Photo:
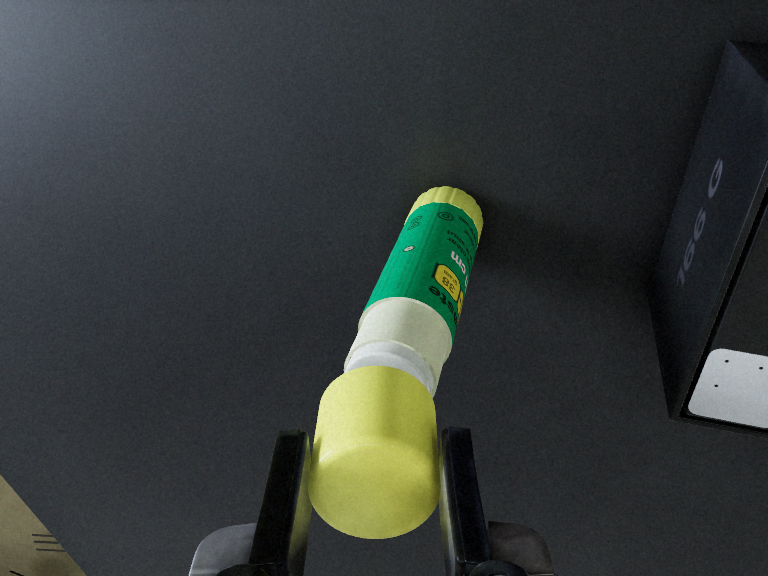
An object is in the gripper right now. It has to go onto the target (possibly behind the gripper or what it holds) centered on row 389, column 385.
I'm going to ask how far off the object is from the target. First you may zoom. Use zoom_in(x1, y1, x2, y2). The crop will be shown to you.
zoom_in(220, 336, 460, 576)
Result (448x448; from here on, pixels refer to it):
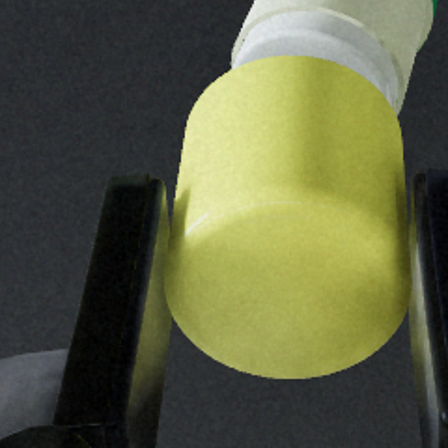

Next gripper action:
Swing the object's rear end 10.8 degrees to the left and 7.9 degrees further from the camera, pivoting on its leading end. Then slide it straight on.
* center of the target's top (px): (309, 99)
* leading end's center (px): (293, 144)
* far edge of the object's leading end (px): (267, 225)
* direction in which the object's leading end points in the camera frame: [0.02, -0.46, 0.89]
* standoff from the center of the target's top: 9.9 mm
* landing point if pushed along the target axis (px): (309, 100)
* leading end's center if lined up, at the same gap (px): (293, 144)
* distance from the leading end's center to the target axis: 0.1 mm
